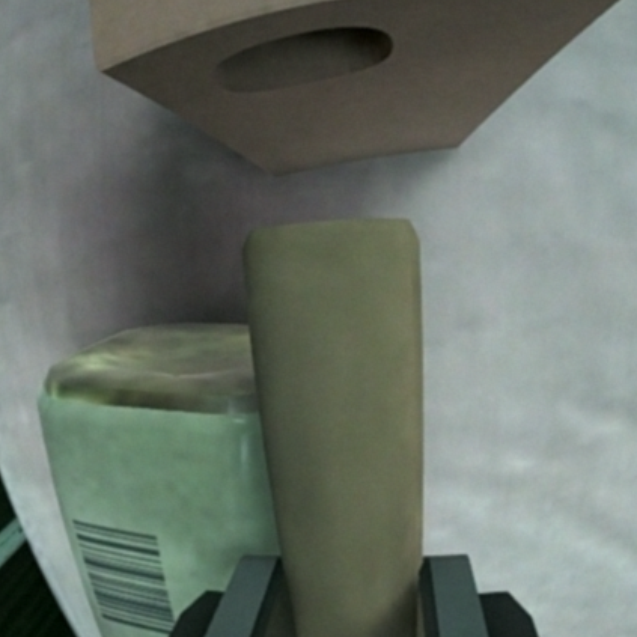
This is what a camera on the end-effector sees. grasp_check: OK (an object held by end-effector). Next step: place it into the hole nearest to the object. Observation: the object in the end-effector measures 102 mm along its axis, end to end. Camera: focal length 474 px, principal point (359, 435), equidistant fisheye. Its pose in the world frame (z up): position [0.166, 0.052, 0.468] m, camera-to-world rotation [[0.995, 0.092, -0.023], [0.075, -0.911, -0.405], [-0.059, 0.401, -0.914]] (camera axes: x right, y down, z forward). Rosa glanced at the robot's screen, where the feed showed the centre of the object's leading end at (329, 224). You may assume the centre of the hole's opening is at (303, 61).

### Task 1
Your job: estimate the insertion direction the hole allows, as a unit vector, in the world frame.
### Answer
[-0.25, 0.97, 0.00]

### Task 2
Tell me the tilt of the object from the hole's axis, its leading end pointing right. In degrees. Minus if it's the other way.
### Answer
7

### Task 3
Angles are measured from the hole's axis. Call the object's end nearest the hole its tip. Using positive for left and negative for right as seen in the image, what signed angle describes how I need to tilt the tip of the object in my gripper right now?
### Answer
7°

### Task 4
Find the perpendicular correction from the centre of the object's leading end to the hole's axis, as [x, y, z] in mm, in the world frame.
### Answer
[0.4, 0.1, -0.2]

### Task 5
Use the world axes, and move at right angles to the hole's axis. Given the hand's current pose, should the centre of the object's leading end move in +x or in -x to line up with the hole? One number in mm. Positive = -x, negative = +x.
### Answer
0
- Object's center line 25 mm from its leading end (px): (344, 451)
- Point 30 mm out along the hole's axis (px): (354, 332)
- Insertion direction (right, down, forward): [-0.17, -0.91, -0.39]
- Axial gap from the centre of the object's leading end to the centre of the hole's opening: 18 mm
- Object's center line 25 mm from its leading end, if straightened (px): (371, 447)
